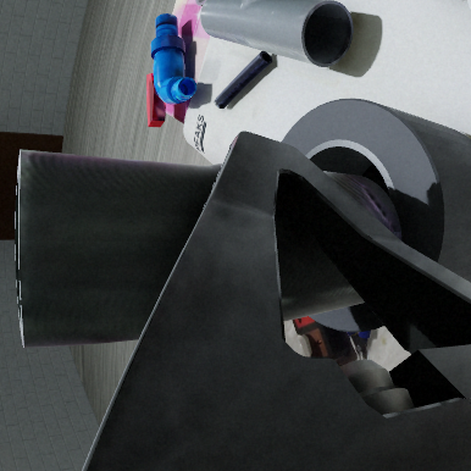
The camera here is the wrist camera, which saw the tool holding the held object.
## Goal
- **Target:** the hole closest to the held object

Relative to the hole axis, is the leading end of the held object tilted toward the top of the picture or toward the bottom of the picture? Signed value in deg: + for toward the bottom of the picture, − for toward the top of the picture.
2

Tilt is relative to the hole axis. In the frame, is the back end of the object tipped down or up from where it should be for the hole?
up

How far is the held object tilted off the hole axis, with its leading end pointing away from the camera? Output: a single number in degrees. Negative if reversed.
-1

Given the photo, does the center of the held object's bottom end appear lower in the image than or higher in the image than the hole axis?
Lower

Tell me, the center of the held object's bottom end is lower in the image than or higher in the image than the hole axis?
Lower

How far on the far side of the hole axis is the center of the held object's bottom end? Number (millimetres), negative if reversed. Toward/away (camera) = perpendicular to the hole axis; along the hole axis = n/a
-7.0

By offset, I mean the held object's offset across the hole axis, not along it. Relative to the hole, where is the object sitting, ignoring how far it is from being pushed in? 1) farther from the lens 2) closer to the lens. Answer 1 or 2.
2
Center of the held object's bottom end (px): x=349, y=239
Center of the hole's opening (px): x=335, y=216
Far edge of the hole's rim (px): x=288, y=221
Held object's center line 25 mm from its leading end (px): x=286, y=243
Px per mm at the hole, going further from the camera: 2.4
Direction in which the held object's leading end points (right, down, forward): [0.76, 0.06, 0.65]
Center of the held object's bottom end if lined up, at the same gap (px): x=329, y=216
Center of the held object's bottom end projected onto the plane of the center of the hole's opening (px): x=354, y=238
